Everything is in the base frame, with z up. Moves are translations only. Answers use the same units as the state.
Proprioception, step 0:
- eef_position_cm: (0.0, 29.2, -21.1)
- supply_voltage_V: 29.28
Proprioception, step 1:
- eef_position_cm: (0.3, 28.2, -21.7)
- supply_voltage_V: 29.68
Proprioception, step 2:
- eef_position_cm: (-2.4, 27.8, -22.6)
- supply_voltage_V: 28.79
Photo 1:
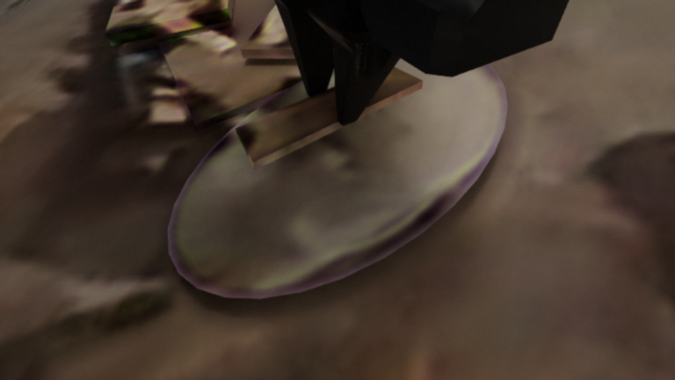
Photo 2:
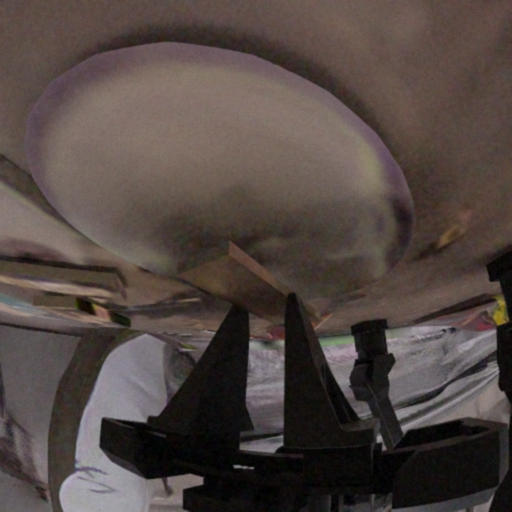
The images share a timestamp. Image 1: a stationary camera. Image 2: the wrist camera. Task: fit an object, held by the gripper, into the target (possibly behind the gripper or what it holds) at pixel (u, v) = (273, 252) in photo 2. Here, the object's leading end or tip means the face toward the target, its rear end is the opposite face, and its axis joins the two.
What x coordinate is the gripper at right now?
-2.4

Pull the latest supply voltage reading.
28.79 V

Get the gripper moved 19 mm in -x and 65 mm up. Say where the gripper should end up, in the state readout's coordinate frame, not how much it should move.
(-4.3, 27.8, -16.1)

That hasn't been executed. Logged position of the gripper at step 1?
(0.3, 28.2, -21.7)
